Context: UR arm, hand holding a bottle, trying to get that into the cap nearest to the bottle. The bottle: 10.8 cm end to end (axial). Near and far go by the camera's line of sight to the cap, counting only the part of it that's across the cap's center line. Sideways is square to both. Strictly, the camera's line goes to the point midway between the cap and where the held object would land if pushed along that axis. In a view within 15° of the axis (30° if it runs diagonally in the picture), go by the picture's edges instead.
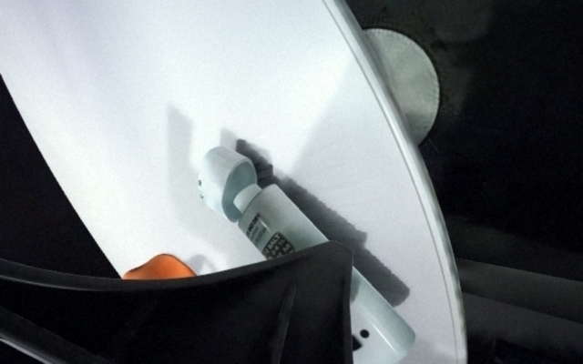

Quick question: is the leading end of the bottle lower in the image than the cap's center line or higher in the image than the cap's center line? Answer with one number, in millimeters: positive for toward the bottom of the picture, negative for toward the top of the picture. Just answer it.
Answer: -0.4

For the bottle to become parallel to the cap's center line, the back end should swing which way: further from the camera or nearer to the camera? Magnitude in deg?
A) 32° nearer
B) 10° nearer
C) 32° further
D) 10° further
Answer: B

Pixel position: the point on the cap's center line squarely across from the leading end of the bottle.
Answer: (245, 194)

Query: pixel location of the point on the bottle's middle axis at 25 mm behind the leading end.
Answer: (272, 224)

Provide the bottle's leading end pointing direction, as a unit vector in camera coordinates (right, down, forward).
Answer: [-0.67, -0.68, 0.30]

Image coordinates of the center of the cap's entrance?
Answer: (240, 192)

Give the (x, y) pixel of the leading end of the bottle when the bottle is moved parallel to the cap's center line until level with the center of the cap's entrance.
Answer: (240, 191)

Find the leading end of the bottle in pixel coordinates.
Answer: (245, 194)

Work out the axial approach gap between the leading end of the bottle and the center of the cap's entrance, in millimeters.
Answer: 4.1 mm

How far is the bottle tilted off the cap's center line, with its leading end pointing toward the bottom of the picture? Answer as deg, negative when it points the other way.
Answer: -17

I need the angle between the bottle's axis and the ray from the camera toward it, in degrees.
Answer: 68°
